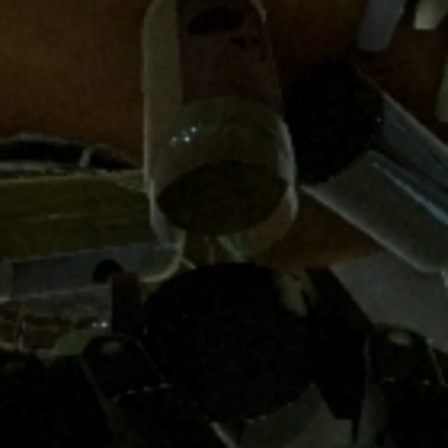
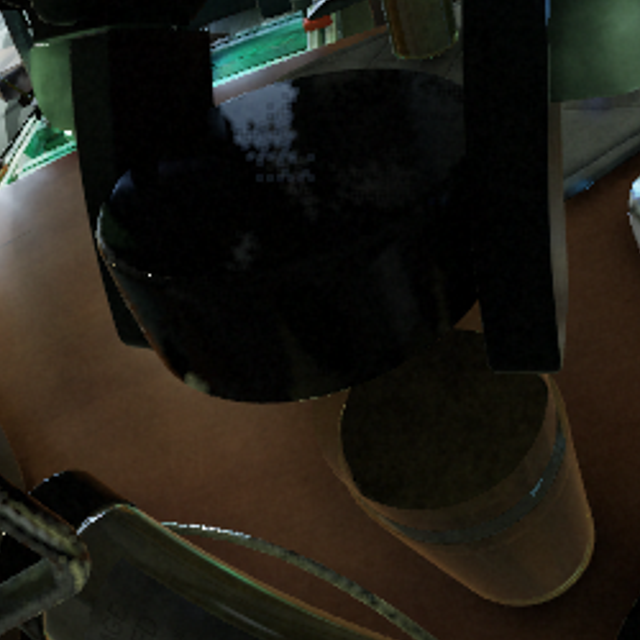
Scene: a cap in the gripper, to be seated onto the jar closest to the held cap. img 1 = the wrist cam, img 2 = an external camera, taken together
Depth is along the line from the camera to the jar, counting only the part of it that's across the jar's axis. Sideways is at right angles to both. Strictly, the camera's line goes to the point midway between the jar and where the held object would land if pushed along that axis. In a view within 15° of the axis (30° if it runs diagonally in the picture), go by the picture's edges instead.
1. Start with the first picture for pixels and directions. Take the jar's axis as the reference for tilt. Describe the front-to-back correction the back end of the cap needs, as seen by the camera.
Leaning away from the camera
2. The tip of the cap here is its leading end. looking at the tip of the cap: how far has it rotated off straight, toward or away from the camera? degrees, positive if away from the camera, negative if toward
+9.7°
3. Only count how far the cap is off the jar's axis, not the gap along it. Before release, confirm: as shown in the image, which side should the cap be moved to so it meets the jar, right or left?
Right
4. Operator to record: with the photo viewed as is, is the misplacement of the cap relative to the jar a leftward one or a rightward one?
Leftward
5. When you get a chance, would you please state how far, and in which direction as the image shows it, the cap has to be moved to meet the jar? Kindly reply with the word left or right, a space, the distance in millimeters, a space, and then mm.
right 3.0 mm
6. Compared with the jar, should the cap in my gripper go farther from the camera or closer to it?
It should go closer to the camera.
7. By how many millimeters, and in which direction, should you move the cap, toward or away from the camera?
1.8 mm toward the camera
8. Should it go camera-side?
Yes.
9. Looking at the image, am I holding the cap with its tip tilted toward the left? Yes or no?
Yes
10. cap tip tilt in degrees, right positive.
-2.9
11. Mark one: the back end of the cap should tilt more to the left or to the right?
left
